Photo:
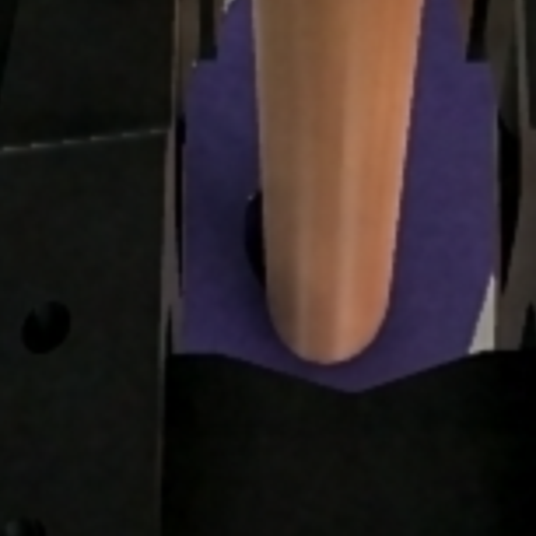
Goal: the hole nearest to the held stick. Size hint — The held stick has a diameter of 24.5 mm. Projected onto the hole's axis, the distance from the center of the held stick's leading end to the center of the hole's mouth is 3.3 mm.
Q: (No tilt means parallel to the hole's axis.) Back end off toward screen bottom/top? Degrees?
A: Toward screen top, 11.7°

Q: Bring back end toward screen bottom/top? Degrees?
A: Toward screen bottom, 11.7°

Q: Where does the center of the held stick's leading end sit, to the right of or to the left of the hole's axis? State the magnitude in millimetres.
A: Right, 3.4 mm

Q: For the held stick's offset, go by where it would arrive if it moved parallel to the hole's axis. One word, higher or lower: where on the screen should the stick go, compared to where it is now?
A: higher

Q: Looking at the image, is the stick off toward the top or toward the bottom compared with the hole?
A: It's off toward the bottom of the image.

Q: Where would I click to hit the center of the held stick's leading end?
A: [328, 290]

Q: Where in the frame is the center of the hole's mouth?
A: [311, 226]

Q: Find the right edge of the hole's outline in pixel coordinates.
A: [378, 229]

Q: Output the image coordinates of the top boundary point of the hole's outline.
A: [314, 148]

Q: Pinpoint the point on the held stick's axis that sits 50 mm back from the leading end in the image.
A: [332, 170]

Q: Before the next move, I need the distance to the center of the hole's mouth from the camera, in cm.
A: 25.4 cm

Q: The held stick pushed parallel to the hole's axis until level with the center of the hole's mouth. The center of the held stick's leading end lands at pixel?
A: [325, 293]

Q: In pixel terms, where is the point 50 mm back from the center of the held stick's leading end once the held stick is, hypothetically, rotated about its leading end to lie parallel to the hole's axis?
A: [376, 241]
